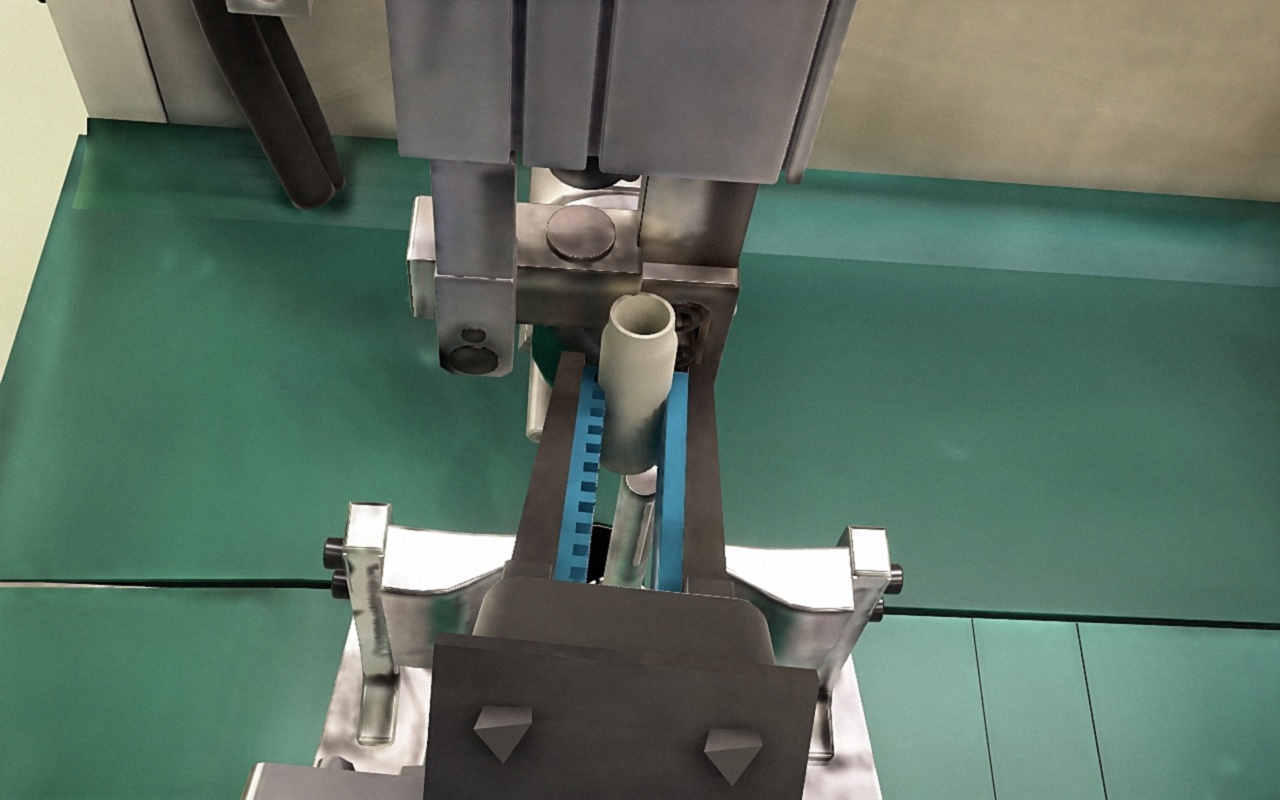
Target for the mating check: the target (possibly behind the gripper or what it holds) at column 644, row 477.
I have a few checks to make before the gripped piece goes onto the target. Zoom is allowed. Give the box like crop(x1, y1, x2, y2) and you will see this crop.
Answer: crop(490, 280, 740, 530)
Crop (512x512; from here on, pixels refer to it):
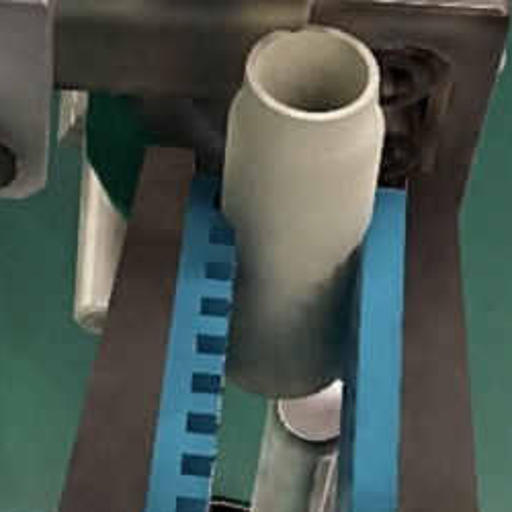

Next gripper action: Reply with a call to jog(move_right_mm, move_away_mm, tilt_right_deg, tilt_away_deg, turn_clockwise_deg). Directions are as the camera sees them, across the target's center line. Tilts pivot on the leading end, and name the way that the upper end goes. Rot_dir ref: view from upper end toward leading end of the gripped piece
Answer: jog(3.7, -1.3, 2, -9, 0)
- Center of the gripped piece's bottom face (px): [279, 347]
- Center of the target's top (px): [316, 405]
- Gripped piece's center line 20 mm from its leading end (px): [300, 174]
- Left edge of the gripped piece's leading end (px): [210, 335]
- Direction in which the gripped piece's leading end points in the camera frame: [-0.08, 0.65, 0.75]
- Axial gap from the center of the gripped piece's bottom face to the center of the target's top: 5.6 mm
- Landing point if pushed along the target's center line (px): [273, 382]
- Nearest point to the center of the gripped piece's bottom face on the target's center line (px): [323, 371]
